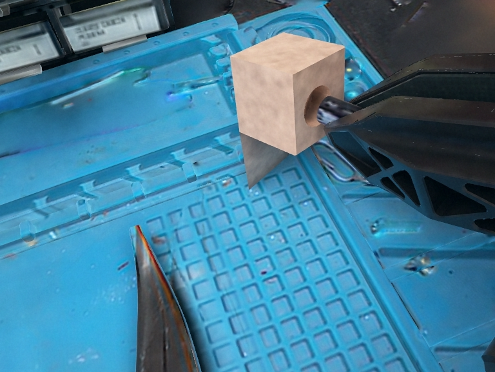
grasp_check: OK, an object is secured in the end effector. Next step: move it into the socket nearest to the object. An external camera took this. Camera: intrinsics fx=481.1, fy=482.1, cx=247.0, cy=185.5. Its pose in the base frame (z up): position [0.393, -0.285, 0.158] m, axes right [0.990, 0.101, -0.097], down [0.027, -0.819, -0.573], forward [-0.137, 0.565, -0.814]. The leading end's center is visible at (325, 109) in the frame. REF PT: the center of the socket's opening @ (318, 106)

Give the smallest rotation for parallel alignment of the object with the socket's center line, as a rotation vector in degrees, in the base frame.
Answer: [-3, -4, 0]
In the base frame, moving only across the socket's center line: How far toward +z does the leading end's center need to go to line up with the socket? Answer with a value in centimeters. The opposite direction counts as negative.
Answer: 0.0
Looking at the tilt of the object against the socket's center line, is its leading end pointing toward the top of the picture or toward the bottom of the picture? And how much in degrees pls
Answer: up, 3°
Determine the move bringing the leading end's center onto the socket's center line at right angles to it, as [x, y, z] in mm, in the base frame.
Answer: [0.1, 0.1, 0.0]
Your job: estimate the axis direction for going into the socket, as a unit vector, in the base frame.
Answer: [-0.78, 0.58, -0.23]
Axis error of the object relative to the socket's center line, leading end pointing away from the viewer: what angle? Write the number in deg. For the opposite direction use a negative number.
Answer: -4
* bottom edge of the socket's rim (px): (310, 127)
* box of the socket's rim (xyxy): [304, 85, 331, 127]
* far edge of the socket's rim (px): (329, 110)
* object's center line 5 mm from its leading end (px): (339, 115)
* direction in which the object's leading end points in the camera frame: [-0.72, -0.42, 0.55]
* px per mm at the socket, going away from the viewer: 1.9
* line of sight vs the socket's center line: 56°
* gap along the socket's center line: 0.3 cm
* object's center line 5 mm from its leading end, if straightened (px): (339, 114)
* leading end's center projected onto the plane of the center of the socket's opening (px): (317, 106)
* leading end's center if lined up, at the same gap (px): (326, 109)
